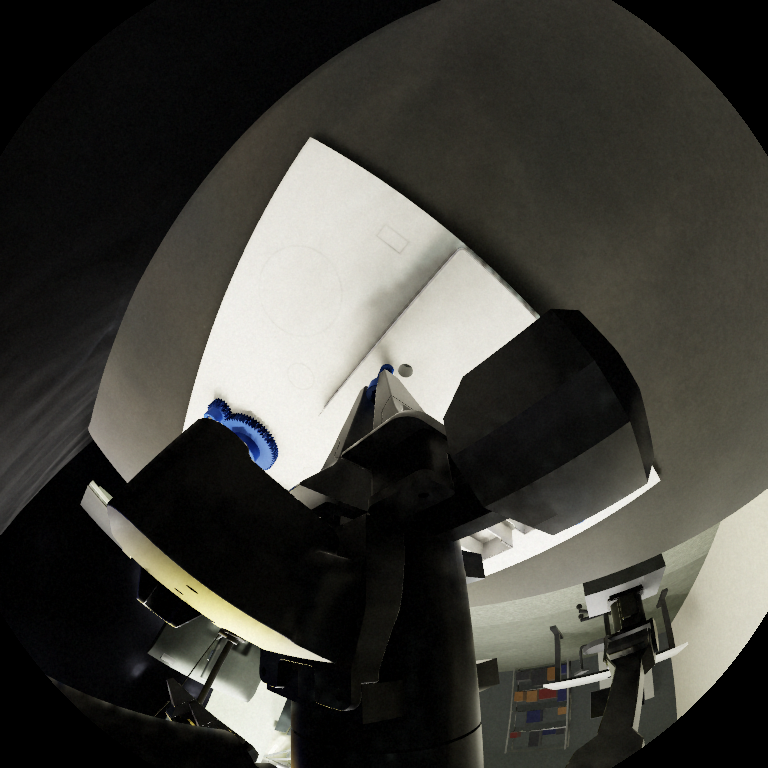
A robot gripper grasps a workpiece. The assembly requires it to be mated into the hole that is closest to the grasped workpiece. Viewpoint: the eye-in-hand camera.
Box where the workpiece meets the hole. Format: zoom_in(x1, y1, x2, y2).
zoom_in(330, 320, 430, 420)
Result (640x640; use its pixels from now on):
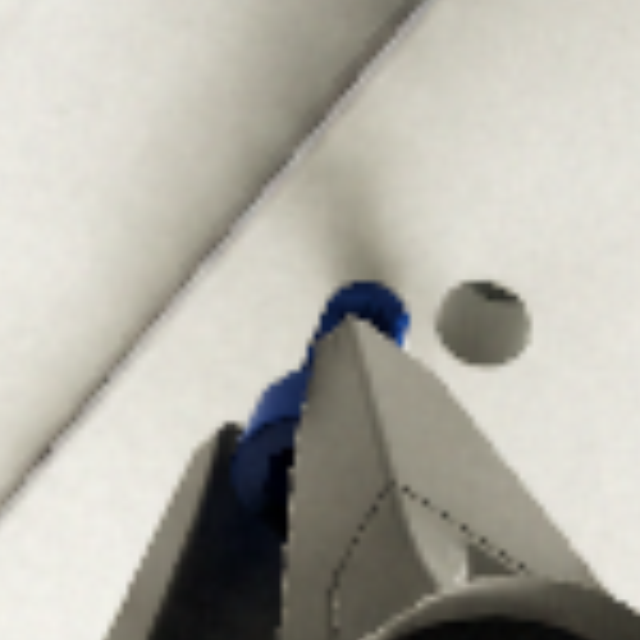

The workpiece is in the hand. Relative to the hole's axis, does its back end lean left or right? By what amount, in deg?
Hard to tell from this view: probably between 26° left and 11° right. I'd look again from closer, or from another side.

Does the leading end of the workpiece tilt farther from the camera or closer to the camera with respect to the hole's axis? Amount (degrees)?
Can't tell exactly from this view: probably between 11° closer and 26° farther. I'd look again from closer, or from another side.
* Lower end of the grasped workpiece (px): (367, 317)
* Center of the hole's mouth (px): (482, 324)
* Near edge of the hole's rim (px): (499, 284)
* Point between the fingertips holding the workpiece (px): (318, 417)
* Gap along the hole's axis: 2 mm
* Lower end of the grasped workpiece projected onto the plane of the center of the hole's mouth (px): (371, 308)
